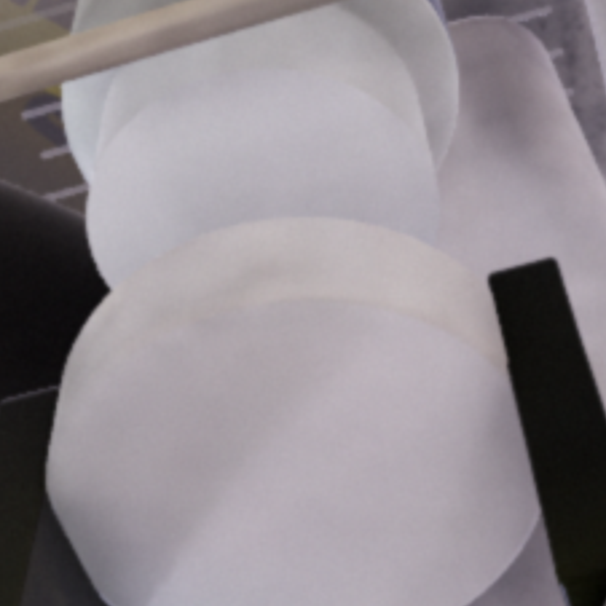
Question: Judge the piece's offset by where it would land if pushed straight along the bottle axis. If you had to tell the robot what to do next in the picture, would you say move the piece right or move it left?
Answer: I'd say move it left.
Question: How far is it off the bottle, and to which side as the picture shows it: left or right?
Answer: 2.8 mm to the right
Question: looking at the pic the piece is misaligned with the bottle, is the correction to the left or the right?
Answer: to the left
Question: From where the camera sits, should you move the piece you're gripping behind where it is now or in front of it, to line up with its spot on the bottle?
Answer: In front
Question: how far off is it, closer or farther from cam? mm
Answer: farther, 4.5 mm
